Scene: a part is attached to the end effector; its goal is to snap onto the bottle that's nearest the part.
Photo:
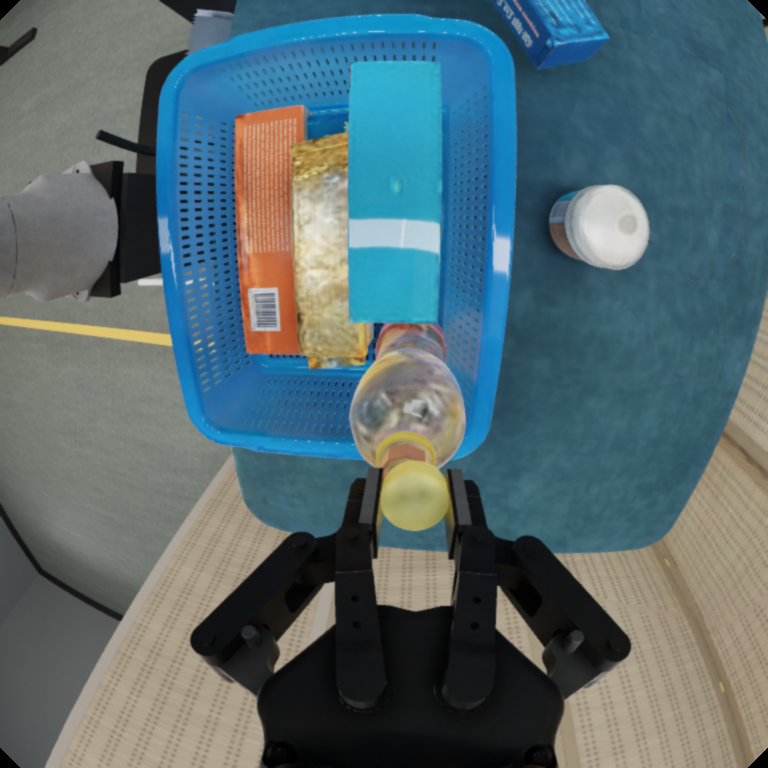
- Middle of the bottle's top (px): (404, 476)
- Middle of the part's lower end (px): (414, 488)
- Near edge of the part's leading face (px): (415, 459)
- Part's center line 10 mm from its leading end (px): (414, 499)
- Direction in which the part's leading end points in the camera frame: [0.08, -0.18, 0.98]
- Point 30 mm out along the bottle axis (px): (402, 521)
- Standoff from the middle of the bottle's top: 7 mm
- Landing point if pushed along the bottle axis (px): (414, 479)
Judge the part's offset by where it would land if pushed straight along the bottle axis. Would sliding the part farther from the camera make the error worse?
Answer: Yes
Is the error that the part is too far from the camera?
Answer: Yes
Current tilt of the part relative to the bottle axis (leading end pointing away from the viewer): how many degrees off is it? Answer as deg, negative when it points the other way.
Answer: 14
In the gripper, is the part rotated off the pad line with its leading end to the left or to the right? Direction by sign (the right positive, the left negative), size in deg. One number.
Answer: 1
